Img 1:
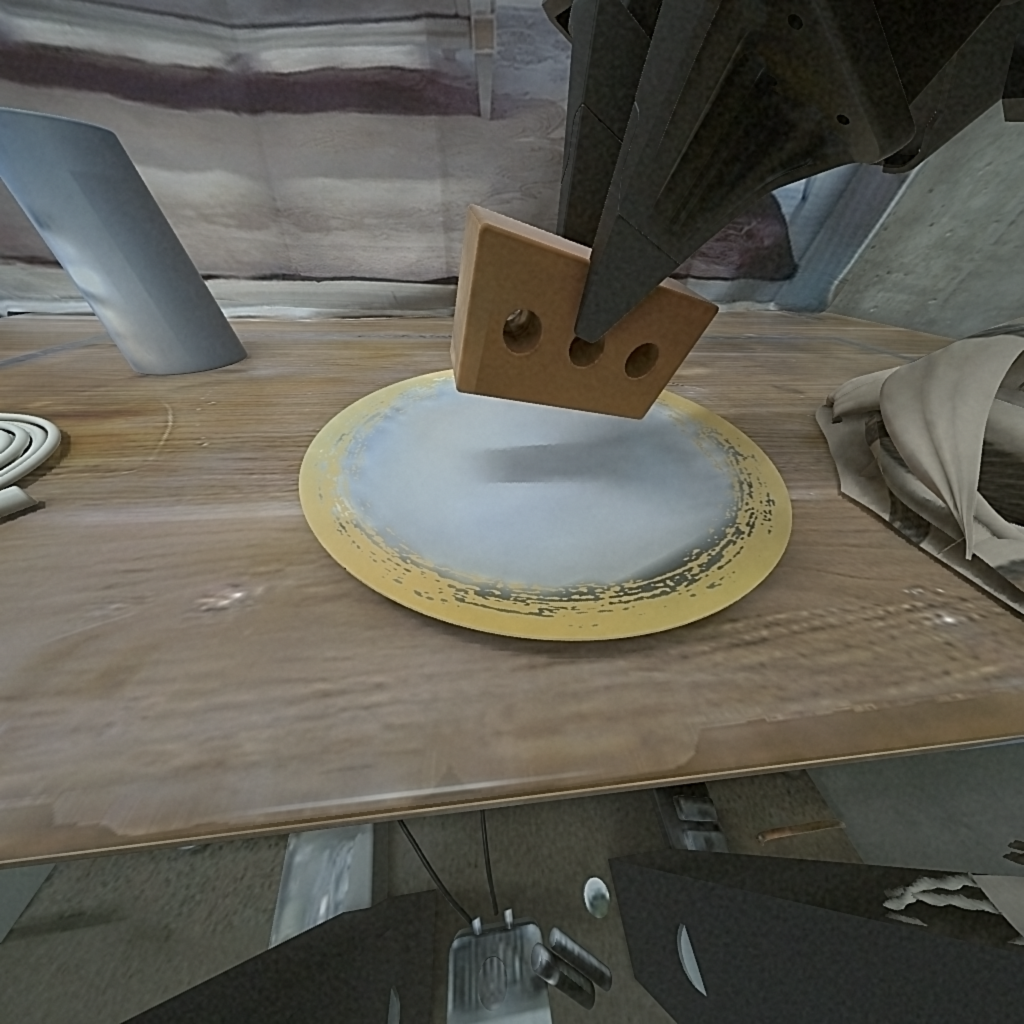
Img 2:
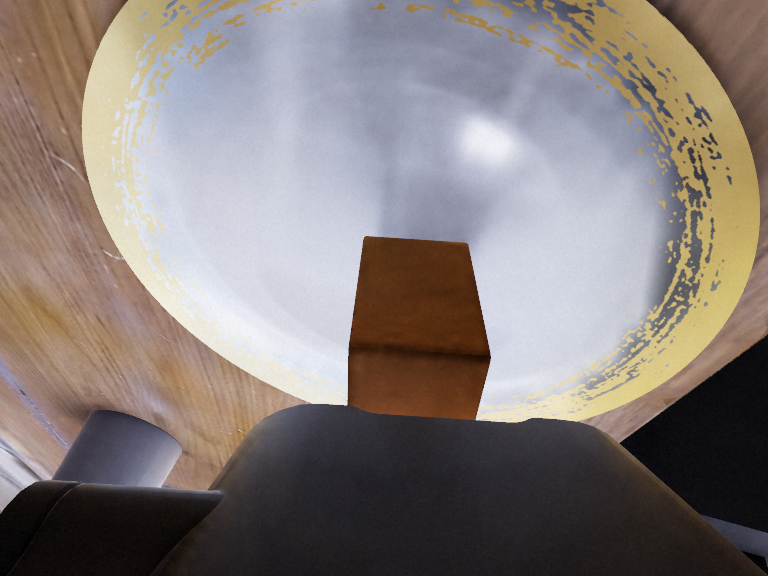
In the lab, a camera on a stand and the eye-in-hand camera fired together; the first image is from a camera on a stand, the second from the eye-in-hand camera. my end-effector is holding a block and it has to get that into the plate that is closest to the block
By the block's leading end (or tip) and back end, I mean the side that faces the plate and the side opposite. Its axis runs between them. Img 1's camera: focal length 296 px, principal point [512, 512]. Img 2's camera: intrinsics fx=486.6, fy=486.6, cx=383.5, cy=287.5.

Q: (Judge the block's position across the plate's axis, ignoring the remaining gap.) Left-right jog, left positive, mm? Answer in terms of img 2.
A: 13.6 mm
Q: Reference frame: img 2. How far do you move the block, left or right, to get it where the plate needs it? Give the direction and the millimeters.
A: 13.6 mm left
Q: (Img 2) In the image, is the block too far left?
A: No
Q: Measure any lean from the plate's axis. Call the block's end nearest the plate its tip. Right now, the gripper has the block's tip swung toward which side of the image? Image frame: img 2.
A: Left
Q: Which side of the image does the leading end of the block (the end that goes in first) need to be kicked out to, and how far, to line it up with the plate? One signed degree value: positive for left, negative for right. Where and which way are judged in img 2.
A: -8°
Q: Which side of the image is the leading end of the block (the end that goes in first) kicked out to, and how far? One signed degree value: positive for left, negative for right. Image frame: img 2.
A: 8°
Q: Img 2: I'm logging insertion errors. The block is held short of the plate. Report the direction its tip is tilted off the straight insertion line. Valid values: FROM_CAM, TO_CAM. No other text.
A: FROM_CAM
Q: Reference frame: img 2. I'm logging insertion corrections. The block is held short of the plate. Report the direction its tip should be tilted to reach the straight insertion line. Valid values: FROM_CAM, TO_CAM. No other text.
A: TO_CAM
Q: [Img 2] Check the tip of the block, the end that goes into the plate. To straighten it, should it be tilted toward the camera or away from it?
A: Toward the camera
